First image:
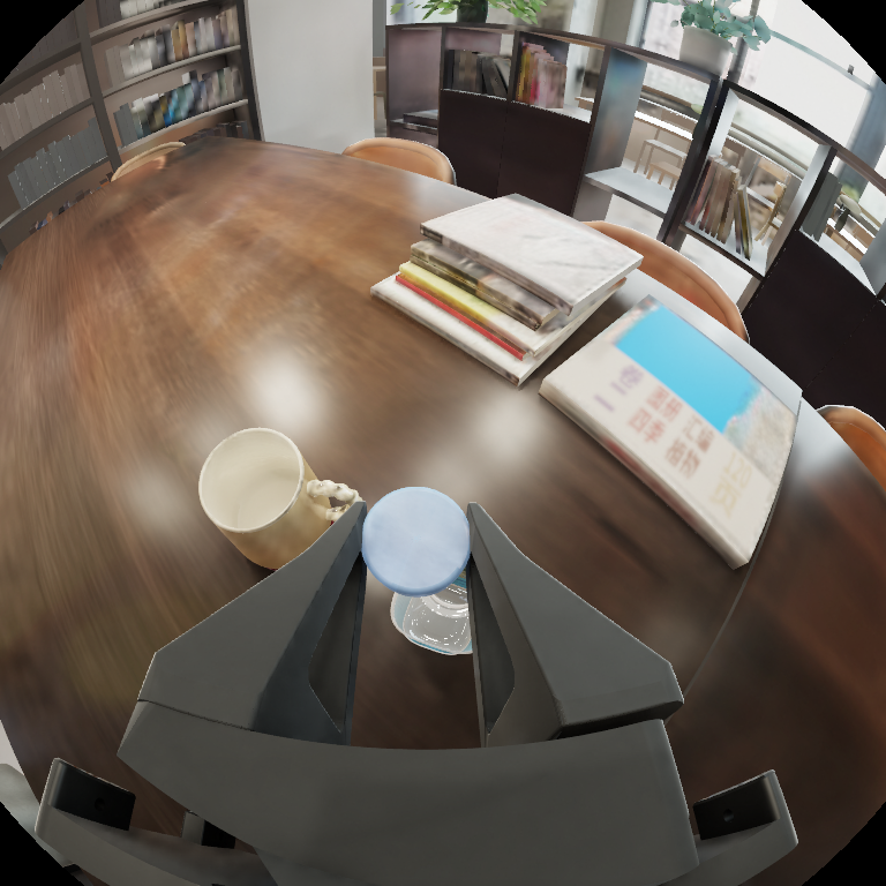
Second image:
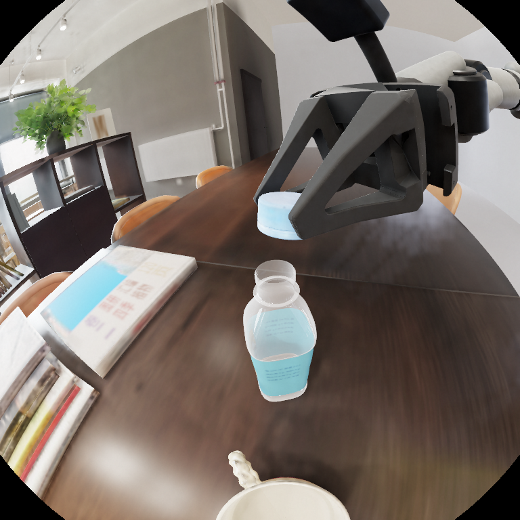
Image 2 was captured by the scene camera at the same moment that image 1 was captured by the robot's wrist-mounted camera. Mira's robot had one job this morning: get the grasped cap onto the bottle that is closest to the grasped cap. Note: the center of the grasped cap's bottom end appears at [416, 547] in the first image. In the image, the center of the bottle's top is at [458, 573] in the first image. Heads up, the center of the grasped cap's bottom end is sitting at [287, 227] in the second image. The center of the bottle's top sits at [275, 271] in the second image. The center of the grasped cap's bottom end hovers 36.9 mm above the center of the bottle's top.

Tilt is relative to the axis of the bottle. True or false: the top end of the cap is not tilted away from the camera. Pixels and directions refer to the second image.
False
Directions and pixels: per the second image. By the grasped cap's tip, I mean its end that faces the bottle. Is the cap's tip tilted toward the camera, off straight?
Yes.
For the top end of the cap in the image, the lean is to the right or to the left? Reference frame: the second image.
right
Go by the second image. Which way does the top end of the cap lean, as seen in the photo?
Right
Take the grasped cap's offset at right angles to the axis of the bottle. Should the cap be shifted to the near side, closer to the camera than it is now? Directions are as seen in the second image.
No
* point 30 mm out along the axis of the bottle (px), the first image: [465, 552]
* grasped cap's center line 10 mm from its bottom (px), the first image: [416, 542]
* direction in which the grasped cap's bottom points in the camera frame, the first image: [-0.05, 0.41, 0.91]
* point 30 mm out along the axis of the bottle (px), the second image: [271, 229]
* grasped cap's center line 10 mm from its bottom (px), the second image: [289, 209]
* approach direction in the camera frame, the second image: [0.10, 0.83, 0.55]
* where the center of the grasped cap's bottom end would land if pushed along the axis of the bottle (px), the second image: [289, 283]
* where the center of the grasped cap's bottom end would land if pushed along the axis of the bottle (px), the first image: [418, 574]
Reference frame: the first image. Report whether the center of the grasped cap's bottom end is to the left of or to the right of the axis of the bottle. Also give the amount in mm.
15.7 mm left
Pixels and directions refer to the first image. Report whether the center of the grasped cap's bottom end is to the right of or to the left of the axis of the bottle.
left
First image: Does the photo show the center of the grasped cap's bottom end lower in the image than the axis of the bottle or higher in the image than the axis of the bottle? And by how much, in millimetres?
0.8 mm lower
